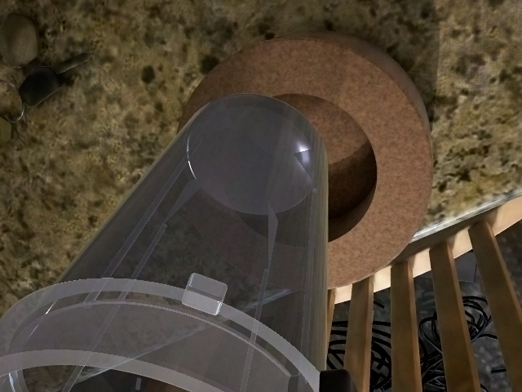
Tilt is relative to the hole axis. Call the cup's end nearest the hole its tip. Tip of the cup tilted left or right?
Left
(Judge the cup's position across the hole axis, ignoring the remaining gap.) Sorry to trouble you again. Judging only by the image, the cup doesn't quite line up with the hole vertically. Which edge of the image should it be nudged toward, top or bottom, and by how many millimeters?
Bottom, 10 mm
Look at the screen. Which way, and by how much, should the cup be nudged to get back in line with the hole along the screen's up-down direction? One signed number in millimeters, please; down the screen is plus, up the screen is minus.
+10 mm
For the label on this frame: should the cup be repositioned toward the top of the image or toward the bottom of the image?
Bottom
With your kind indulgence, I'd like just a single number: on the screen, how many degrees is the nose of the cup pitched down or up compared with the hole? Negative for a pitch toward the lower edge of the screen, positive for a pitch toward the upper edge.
+15°
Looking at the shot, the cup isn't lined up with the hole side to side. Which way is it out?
Left
